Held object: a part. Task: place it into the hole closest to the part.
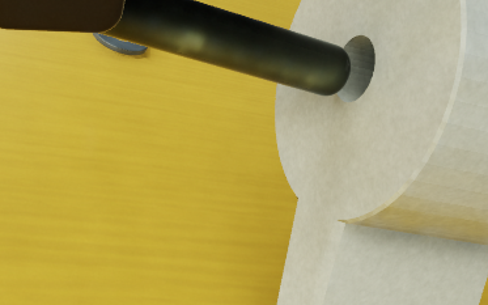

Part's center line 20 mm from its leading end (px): (252, 47)
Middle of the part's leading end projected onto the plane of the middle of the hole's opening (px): (350, 76)
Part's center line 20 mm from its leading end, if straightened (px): (249, 52)
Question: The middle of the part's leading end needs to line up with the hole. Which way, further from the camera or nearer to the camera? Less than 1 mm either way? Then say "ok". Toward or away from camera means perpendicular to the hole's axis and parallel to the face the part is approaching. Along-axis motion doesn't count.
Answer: ok
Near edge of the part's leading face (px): (354, 77)
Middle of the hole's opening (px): (354, 68)
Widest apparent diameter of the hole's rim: 69 px
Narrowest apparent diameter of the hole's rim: 38 px
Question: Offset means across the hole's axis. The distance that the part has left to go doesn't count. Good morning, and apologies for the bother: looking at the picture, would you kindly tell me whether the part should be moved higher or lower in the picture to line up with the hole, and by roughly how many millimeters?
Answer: Higher, by 1.5 mm
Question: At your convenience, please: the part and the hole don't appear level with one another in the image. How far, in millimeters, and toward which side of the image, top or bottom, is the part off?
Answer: Toward the bottom, 1.5 mm
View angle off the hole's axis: 57 degrees
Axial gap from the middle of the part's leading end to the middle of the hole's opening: 2.2 mm
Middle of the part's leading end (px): (340, 73)
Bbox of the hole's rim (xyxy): [334, 35, 375, 102]
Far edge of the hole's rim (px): (336, 64)
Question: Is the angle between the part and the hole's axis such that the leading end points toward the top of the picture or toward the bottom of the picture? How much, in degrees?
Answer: Down, 3 degrees
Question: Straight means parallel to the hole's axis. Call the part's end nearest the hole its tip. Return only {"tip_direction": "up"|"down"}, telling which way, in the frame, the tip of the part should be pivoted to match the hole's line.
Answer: {"tip_direction": "up"}
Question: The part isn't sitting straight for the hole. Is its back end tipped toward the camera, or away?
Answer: Toward
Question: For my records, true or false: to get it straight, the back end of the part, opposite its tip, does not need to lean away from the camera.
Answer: False
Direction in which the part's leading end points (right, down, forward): [0.88, 0.20, 0.43]
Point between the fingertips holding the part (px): (42, 7)
